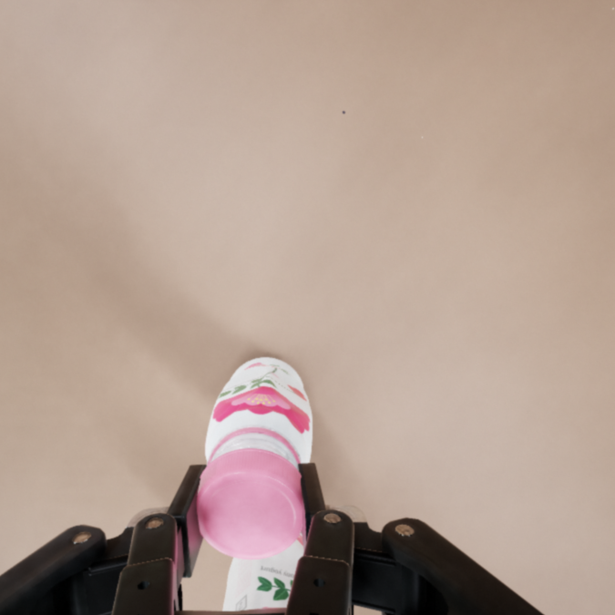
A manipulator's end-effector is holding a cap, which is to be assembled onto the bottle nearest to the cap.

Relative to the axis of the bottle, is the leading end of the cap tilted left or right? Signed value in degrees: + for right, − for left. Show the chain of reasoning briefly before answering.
Leading end at (251, 495)
10 mm back along its center line: (250, 514)
If it were straight, that would be at (249, 507)
The difference has a component of 1.4 px right
At about 2.85 px/mm, that's 1.4 / 2.85 = 0.5 mm
Its tail end leans asin(0.5 / 10) = 3° that way, so its leading end points left
Final answer: -3
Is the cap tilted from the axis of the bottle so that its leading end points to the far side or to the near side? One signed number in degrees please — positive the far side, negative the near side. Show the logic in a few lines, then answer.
Leading end at (251, 495)
10 mm back along its center line: (250, 514)
If it were straight, that would be at (249, 507)
The difference has a component of 7.0 px to the far side
At about 2.76 px/mm, that's 7.0 / 2.76 = 2.5 mm
Its tail end leans asin(2.5 / 10) = 14° that way, so its leading end points to the near side
Final answer: -14
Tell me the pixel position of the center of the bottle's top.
(252, 489)
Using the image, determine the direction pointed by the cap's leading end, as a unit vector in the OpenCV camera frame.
[0.01, -0.32, 0.95]
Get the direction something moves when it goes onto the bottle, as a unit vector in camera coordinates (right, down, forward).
[0.02, -0.07, 1.00]
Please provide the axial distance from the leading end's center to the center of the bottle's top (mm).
5.4 mm
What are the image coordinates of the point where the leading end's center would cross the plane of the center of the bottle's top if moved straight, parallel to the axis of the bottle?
(252, 488)
